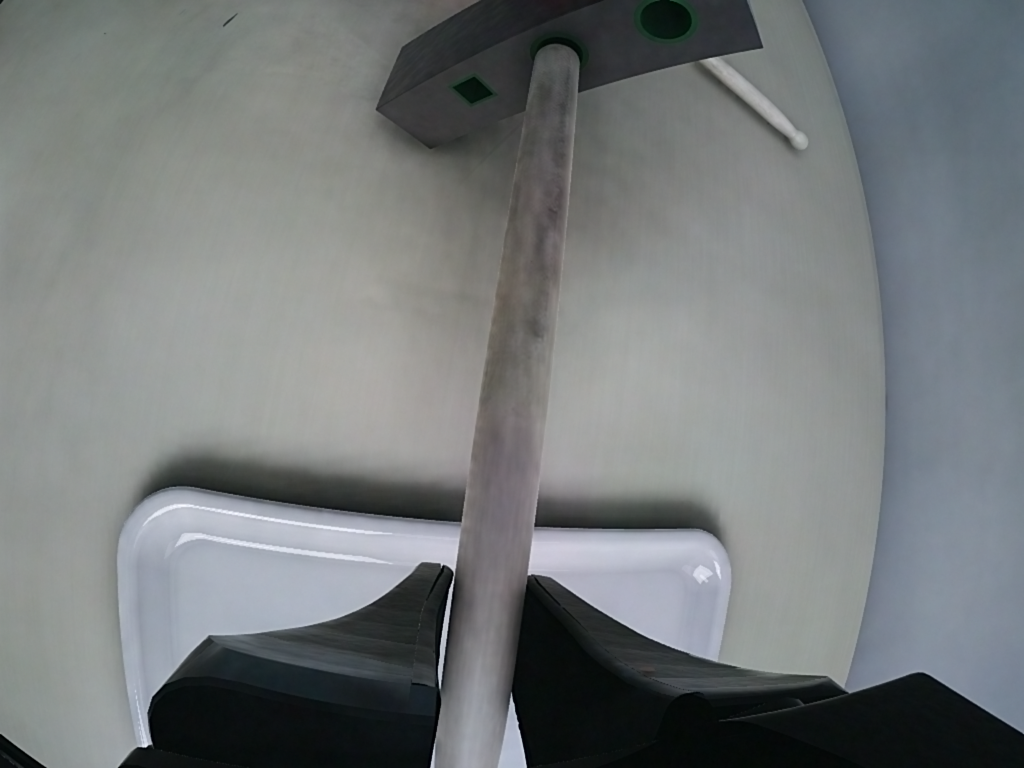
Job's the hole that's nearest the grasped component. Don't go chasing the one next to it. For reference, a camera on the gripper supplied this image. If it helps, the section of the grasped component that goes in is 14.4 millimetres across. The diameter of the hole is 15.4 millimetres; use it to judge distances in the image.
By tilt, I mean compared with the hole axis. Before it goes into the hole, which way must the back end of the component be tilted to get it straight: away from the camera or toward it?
The back end must be tilted 4.9° away from the camera.
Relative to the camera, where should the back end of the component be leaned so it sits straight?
Away from the camera
